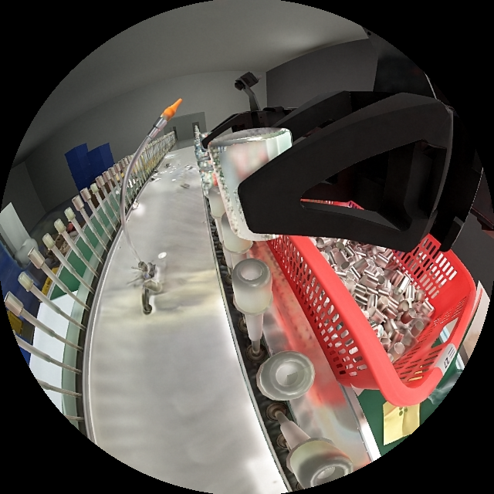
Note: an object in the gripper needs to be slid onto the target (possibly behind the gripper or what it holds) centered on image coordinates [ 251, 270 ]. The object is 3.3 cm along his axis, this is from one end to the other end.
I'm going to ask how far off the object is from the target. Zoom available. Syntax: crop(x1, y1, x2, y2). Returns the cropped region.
crop(160, 90, 420, 350)
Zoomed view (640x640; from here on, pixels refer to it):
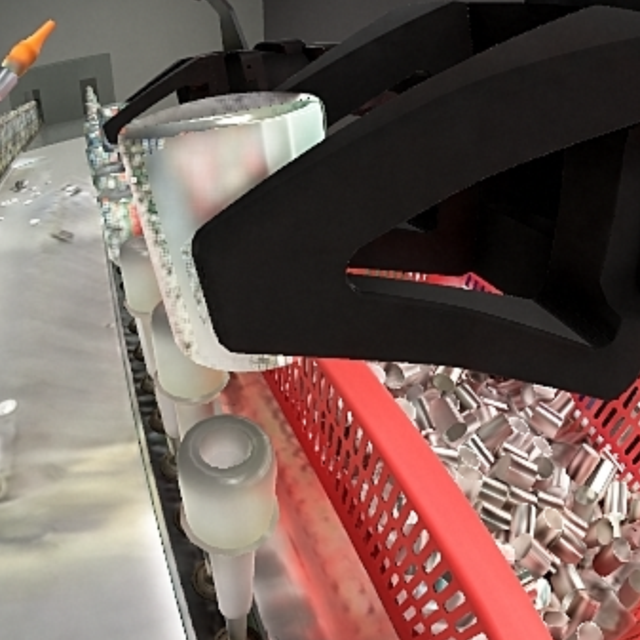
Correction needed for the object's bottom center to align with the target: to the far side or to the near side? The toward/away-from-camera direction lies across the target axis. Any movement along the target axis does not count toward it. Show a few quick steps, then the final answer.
Bottom at [254, 317], target at [225, 444]
Gap along the axis ≈ 27.4 mm
Pushed straight on, it lands at [251, 432]
Its miss has a component of 12.4 px to the far side
Scale that way ≈ 3.92 px/mm
Offset = 12.4 / 3.92 = 3.2 mm
So: near side
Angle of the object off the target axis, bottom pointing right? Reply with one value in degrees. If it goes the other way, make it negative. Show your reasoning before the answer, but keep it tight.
Bottom at [254, 317]
30 mm back along its center line: [220, 122]
If it were straight, that would be at [254, 119]
The difference has a component of 33.9 px left
At about 8.16 px/mm, that's 33.9 / 8.16 = 4.2 mm
Its top leans asin(4.2 / 30) = 8° that way, so its bottom points right
So: +8
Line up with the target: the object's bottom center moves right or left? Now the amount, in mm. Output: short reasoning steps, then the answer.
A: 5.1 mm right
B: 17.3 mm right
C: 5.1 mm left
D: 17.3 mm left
Bottom at [254, 317], target at [225, 444]
Gap along the axis ≈ 27.4 mm
Pushed straight on, it lands at [251, 432]
Its miss has a component of 25.9 px right
Scale that way ≈ 5.06 px/mm
Offset = 25.9 / 5.06 = 5.1 mm
So: C
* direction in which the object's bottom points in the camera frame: [0.18, 0.73, 0.66]
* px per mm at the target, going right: 5.1
